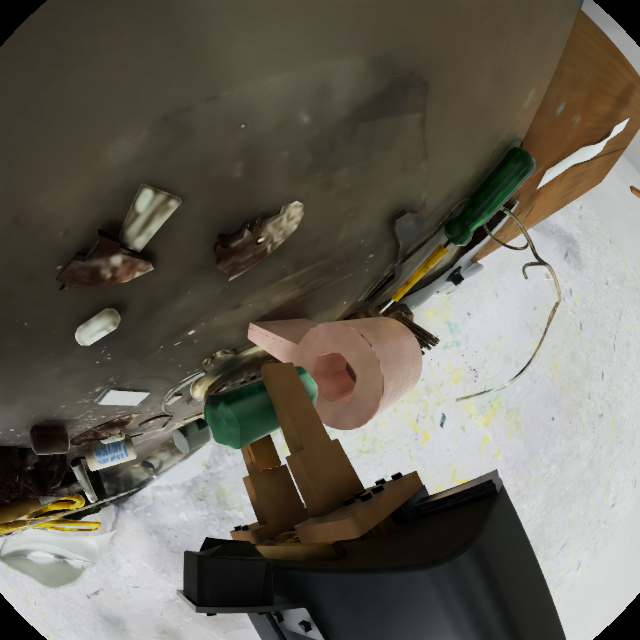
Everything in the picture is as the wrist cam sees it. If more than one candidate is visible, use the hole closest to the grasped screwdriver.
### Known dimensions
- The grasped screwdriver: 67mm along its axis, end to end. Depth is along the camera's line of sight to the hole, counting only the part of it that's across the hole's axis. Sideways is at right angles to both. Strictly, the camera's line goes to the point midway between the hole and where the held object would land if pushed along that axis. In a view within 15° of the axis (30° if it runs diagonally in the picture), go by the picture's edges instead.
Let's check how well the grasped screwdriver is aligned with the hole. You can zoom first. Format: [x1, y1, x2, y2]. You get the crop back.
[90, 240, 380, 530]
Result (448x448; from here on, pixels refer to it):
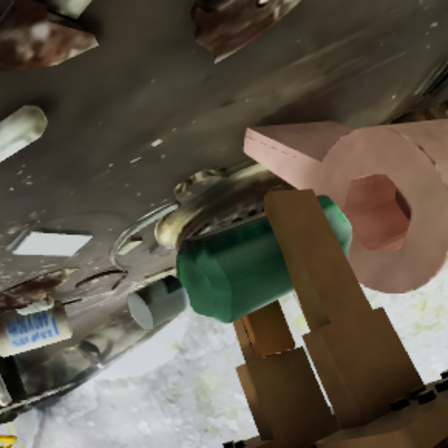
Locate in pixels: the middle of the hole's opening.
[375, 213]
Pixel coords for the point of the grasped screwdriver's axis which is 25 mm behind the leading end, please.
[269, 254]
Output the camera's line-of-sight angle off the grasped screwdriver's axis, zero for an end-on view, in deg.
45
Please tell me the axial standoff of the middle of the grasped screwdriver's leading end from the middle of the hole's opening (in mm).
27.4
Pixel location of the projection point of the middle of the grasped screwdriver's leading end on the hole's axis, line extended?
[323, 231]
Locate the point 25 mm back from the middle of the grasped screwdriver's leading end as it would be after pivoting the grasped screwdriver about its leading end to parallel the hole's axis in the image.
[267, 247]
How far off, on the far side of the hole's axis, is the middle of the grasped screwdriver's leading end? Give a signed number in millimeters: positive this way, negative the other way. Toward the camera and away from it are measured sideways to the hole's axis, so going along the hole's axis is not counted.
-2.6
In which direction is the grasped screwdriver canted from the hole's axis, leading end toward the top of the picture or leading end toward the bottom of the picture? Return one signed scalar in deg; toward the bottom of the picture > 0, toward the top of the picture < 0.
-4
